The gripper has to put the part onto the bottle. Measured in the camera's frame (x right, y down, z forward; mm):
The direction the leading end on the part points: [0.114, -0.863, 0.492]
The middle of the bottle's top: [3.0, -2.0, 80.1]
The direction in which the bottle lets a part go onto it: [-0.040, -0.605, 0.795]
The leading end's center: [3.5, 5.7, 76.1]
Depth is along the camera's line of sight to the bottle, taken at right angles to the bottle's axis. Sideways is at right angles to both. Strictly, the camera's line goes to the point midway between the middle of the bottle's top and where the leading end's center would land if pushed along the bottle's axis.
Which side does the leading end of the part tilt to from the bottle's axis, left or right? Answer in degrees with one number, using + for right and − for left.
11
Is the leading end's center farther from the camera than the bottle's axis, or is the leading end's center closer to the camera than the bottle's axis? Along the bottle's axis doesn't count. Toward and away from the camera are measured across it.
farther
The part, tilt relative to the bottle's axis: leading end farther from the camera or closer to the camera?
closer
